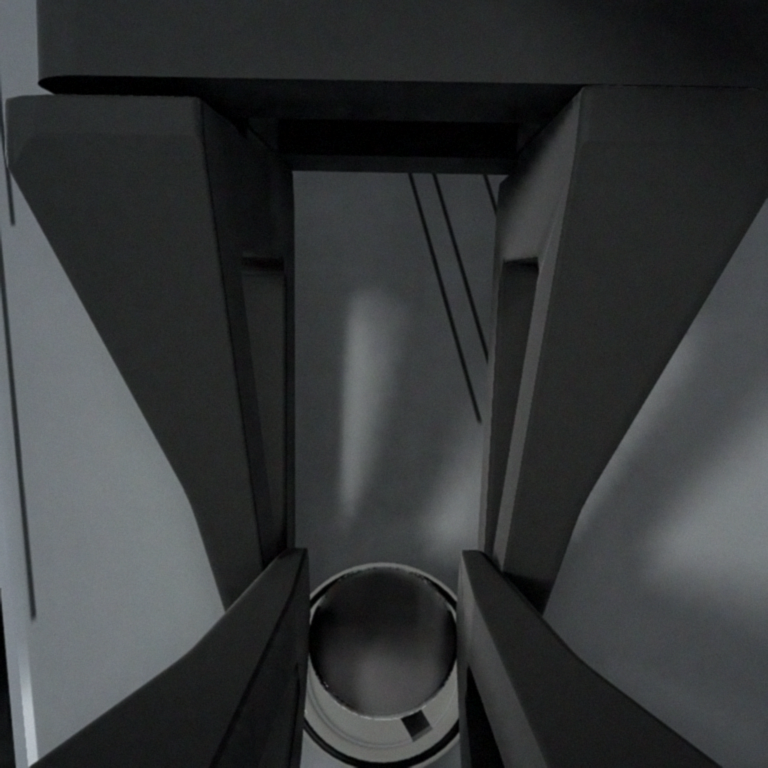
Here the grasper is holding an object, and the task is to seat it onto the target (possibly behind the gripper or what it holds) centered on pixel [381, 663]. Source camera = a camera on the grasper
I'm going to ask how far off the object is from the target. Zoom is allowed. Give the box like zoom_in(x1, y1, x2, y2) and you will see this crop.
zoom_in(290, 418, 640, 768)
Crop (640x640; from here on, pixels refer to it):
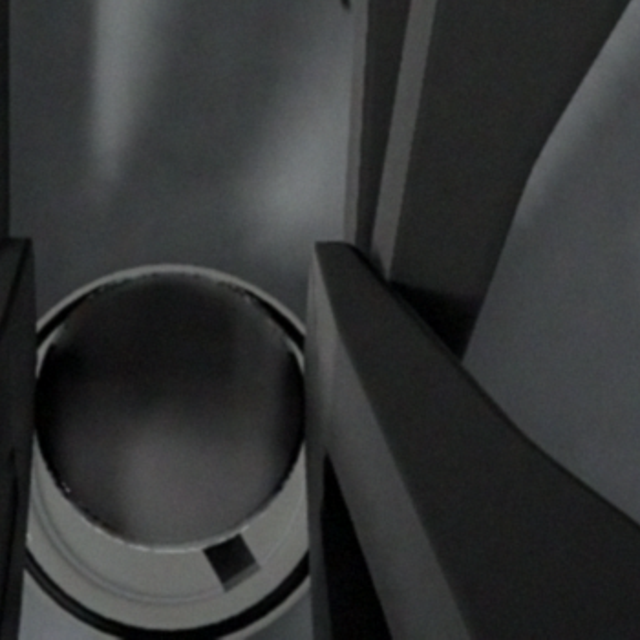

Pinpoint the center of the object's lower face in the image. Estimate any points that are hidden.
[170, 409]

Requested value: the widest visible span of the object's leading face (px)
278 px

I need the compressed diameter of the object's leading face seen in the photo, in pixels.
267 px

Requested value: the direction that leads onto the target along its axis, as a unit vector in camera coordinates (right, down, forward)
[0.01, 0.33, 0.94]

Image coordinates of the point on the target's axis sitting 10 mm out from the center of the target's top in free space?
[166, 446]

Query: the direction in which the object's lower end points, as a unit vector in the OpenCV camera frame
[-0.01, 0.41, 0.91]

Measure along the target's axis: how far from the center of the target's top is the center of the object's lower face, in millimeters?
Hard to tell when looking along the axis: roughly 0 to 7 mm. A look from the side would help.

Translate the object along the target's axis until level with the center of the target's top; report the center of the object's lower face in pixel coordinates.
[170, 411]

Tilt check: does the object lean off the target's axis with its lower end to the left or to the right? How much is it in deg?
Left, 1°

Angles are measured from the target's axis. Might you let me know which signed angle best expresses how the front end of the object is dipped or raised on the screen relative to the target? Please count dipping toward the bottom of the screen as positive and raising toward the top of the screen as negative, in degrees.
+5°

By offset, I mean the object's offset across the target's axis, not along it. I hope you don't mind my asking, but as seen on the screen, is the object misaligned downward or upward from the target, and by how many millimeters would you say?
Upward, 2.8 mm
